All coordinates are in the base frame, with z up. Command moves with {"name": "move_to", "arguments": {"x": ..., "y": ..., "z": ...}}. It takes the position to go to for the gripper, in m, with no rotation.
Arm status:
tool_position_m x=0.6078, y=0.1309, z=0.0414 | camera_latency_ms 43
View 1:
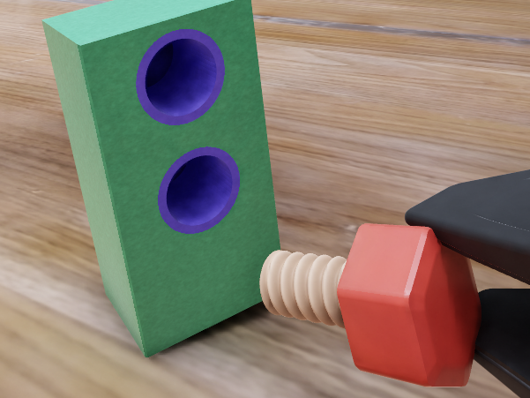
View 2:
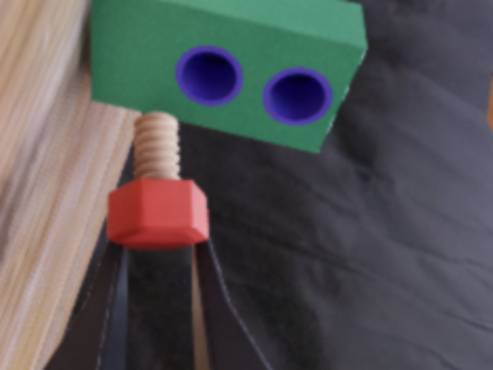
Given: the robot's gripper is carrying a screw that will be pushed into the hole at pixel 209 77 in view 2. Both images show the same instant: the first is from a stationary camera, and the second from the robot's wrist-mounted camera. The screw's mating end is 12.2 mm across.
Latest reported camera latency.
43 ms

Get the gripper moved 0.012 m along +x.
{"name": "move_to", "arguments": {"x": 0.6198, "y": 0.1309, "z": 0.0414}}
